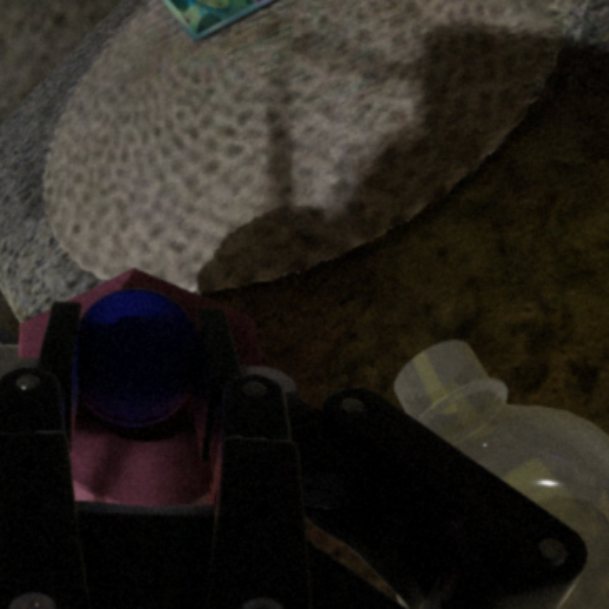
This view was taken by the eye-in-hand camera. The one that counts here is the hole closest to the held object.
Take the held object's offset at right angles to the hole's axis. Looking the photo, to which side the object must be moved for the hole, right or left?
Right
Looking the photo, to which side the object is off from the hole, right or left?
Left
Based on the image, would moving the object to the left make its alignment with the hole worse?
Yes
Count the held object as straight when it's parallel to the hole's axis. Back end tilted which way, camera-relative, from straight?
Toward the camera.
